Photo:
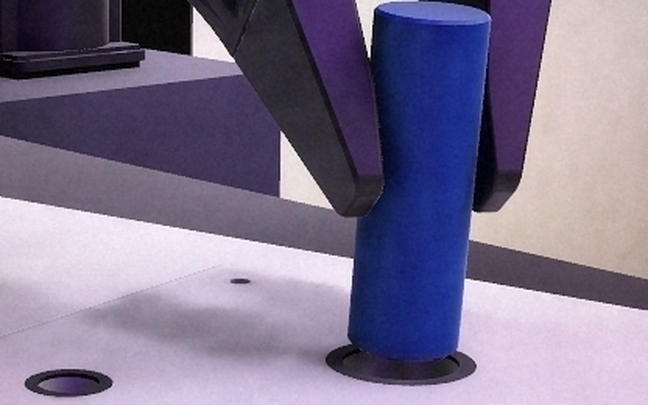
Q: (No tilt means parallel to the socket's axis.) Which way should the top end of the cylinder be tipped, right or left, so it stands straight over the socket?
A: It should be tipped left.

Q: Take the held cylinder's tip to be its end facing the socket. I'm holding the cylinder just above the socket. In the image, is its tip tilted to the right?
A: No

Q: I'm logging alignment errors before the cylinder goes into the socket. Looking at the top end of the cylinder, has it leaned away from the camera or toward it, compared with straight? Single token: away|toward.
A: toward
